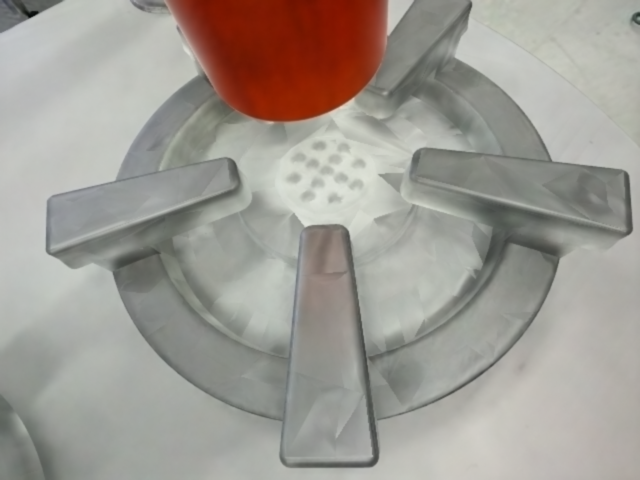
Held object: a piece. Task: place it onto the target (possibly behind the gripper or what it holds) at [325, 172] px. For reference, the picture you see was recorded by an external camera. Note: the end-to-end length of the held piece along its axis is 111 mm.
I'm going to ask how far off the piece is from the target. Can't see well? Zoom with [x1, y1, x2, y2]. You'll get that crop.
[150, 0, 520, 370]
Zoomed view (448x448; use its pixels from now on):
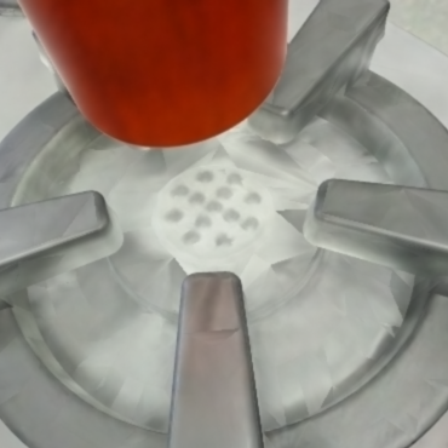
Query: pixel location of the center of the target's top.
(211, 208)
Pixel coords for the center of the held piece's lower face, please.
(176, 62)
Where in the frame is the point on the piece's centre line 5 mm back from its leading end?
(169, 34)
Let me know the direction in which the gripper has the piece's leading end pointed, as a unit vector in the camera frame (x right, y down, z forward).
[0.14, 0.32, 0.94]
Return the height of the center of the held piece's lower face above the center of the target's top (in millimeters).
36 mm
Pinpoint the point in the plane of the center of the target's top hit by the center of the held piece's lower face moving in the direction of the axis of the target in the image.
(196, 196)
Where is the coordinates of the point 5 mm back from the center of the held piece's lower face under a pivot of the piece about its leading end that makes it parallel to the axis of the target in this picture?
(172, 32)
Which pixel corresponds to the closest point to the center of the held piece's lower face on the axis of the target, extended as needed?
(199, 76)
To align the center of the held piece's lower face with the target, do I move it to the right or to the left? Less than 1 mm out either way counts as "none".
right
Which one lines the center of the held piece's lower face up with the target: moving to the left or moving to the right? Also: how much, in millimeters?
right, 3 mm
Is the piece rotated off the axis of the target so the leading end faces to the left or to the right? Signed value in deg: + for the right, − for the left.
4
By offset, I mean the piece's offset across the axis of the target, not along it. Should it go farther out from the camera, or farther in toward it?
Farther in toward the camera, 4 mm.
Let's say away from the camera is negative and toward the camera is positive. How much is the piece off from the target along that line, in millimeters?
-4 mm
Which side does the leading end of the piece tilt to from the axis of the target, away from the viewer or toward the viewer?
away
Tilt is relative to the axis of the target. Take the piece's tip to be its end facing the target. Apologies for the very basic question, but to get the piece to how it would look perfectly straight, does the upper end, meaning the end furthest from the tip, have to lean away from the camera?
Yes
